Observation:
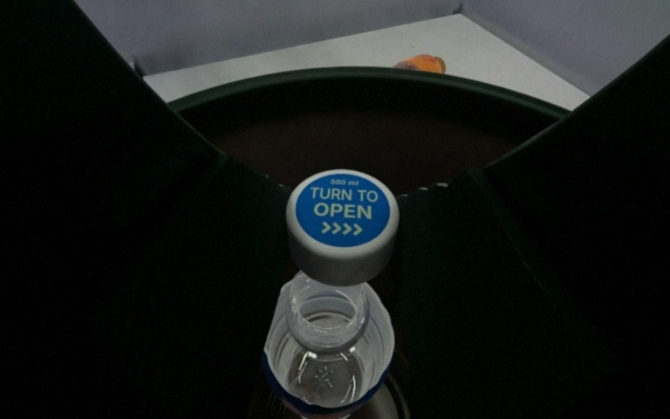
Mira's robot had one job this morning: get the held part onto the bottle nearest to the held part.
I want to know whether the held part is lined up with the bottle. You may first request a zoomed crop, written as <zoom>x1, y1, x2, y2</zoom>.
<zoom>240, 200, 450, 410</zoom>
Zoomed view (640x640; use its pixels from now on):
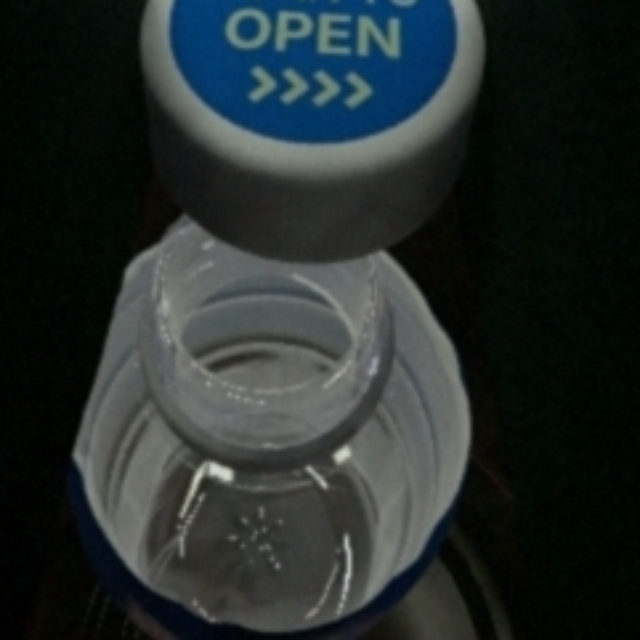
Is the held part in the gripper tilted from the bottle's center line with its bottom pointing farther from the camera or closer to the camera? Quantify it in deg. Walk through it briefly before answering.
If it were straight, the held part would be seen about 31° from end-on
It's seen about 34° from end-on
Its back end leans 34 - 31 = 3° farther from the camera, so its bottom points closer to the camera
Answer: closer, 3 deg
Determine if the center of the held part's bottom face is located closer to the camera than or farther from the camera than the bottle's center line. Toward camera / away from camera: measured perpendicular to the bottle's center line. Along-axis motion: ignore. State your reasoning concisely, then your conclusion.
Bottom at x=307, y=117, bottle at x=268, y=283
Gap along the axis ≈ 17.5 mm
Pushed straight on, it lands at x=301, y=197
Its miss has a component of 86.9 px farther from the camera
Scale that way ≈ 8.51 px/mm
Offset = 86.9 / 8.51 = 10.2 mm
Answer: farther
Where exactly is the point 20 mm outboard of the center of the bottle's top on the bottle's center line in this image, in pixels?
x=270, y=199
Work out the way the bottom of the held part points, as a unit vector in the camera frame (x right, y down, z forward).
[-0.02, 0.63, 0.78]
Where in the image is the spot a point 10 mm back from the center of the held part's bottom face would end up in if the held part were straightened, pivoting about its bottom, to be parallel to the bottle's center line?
x=312, y=60
